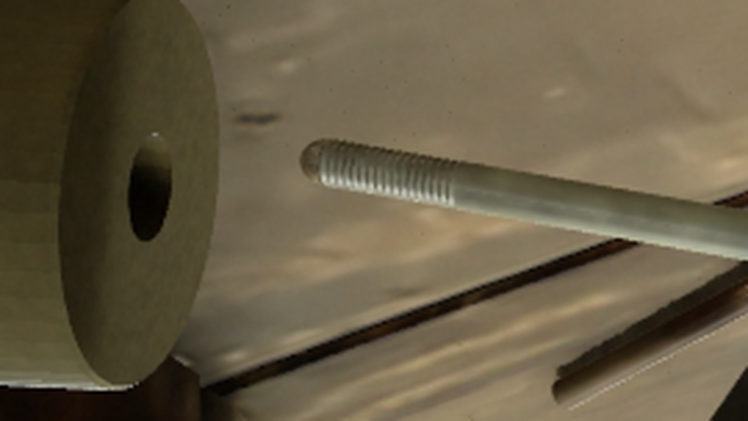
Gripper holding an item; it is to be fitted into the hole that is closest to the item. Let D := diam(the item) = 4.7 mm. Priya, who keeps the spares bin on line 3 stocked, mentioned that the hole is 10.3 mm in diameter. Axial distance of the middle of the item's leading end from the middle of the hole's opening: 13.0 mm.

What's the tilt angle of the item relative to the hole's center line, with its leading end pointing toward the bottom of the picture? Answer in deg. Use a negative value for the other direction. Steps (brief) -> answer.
Leading end at x=305, y=158
30 mm back along its center line: x=603, y=210
If it were straight, that would be at x=617, y=180
The difference has a component of 30.6 px toward the bottom of the picture
At about 10.2 px/mm, that's 30.6 / 10.2 = 3.0 mm
Its tail end leans asin(3.0 / 30) = 6° that way, so its leading end points toward the top of the picture
Answer: -6

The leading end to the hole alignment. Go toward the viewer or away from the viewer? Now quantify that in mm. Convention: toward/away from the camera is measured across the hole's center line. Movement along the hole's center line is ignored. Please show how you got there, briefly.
Leading end at x=305, y=158, hole at x=151, y=187
Gap along the axis ≈ 13.0 mm
Pushed straight in, it lands at x=164, y=147
Its miss has a component of 9.4 px away from the viewer
Scale that way ≈ 4.09 px/mm
Offset = 9.4 / 4.09 = 2.3 mm
Answer: 2.3 mm toward

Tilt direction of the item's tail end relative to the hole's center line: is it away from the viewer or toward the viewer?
Toward

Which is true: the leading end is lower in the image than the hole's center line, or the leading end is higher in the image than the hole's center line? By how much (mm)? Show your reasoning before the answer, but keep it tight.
Leading end at x=305, y=158, hole at x=151, y=187
Gap along the axis ≈ 13.0 mm
Pushed straight in, it lands at x=164, y=147
Its miss has a component of 40.8 px toward the top of the picture
Scale that way ≈ 10.53 px/mm
Offset = 40.8 / 10.53 = 3.9 mm
Answer: 3.9 mm higher

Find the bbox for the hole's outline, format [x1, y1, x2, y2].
[128, 133, 172, 241]

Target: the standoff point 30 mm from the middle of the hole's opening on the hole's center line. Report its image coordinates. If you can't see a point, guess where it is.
x=478, y=210

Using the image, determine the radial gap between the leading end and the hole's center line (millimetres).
4.5
